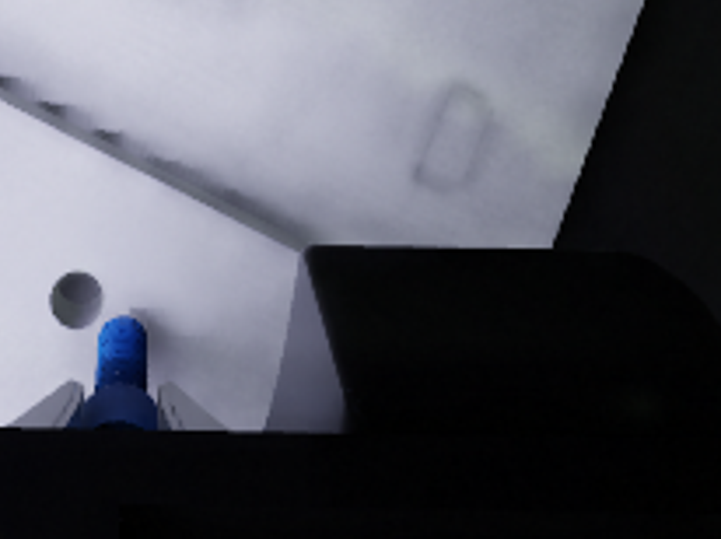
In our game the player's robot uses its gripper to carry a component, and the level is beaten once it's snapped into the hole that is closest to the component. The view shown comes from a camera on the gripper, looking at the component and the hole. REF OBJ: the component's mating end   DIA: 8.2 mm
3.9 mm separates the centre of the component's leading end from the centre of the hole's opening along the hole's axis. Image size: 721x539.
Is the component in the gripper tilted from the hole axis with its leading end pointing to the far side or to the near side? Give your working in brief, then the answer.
If it were straight, the component would be seen about 18° from end-on
It's seen about 33° from end-on
Its tail end leans 33 - 18 = 15° to the far side, so its leading end points to the near side
Final answer: near side
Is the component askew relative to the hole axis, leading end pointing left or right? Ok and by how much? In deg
0°
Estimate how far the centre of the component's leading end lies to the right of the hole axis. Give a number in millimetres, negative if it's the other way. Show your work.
Leading end at (122, 336), hole at (77, 300)
Gap along the axis ≈ 3.9 mm
Pushed straight in, it lands at (122, 329)
Its miss has a component of 47.7 px right
Scale that way ≈ 5.82 px/mm
Offset = 47.7 / 5.82 = 8.2 mm
Final answer: 8.2
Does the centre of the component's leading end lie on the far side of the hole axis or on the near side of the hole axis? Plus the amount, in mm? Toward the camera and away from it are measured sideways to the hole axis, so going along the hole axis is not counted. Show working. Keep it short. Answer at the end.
Leading end at (122, 336), hole at (77, 300)
Gap along the axis ≈ 3.9 mm
Pushed straight in, it lands at (122, 329)
Its miss has a component of 25.2 px to the far side
Scale that way ≈ 6.31 px/mm
Offset = 25.2 / 6.31 = 4.0 mm
Final answer: 4.0 mm to the far side
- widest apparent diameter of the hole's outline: 57 px
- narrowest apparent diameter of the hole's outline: 52 px
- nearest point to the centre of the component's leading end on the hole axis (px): (76, 307)
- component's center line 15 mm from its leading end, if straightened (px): (122, 371)
